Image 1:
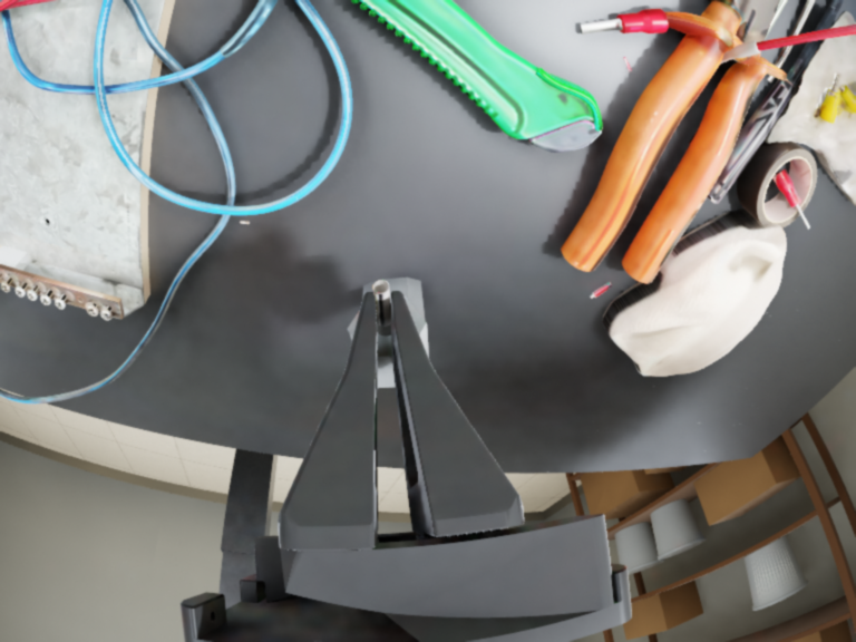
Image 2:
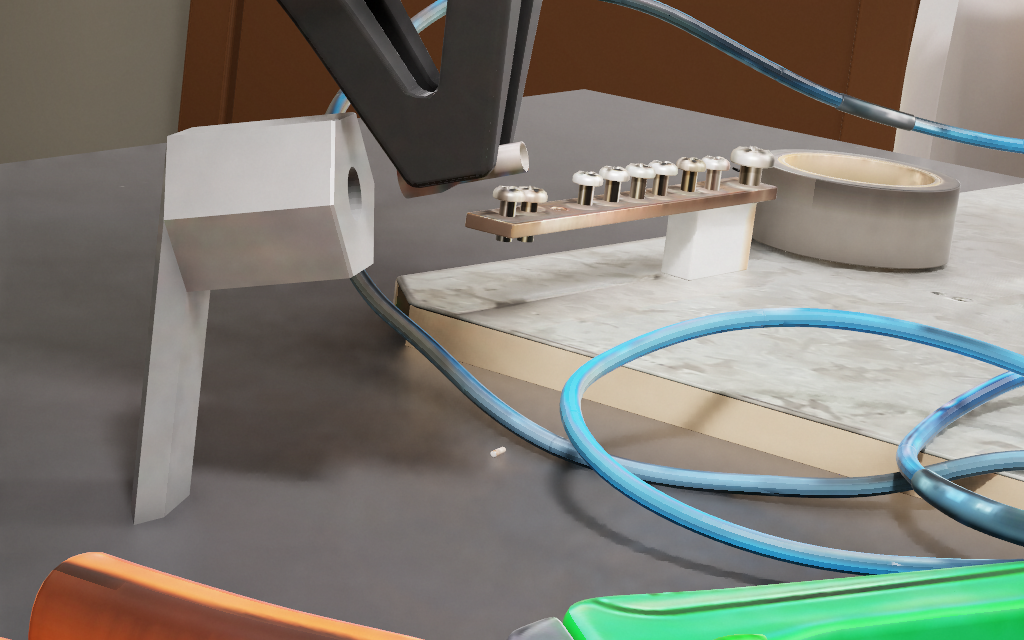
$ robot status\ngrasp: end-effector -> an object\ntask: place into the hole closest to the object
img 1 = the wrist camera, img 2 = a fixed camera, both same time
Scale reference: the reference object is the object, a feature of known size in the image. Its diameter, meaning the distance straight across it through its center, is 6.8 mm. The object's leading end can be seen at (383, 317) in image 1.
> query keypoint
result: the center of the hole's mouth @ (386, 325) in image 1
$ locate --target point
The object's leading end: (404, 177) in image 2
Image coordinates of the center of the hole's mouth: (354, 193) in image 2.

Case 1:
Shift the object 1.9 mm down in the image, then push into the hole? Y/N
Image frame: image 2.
No. Swing the object's tail end 5 degrees down in the image and 5 degrees away from the camera, pivoting on its leading end. Then make that move, and push it straight in.
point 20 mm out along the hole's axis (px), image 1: (379, 294)
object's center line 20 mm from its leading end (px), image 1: (381, 287)
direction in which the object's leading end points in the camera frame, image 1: [-0.05, 0.45, 0.89]
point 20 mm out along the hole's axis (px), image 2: (473, 183)
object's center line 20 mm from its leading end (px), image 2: (520, 157)
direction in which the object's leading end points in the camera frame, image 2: [-0.95, 0.15, 0.28]
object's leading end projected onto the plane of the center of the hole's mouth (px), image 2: (353, 182)
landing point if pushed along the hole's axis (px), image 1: (386, 329)
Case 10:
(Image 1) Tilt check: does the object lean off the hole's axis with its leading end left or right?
left
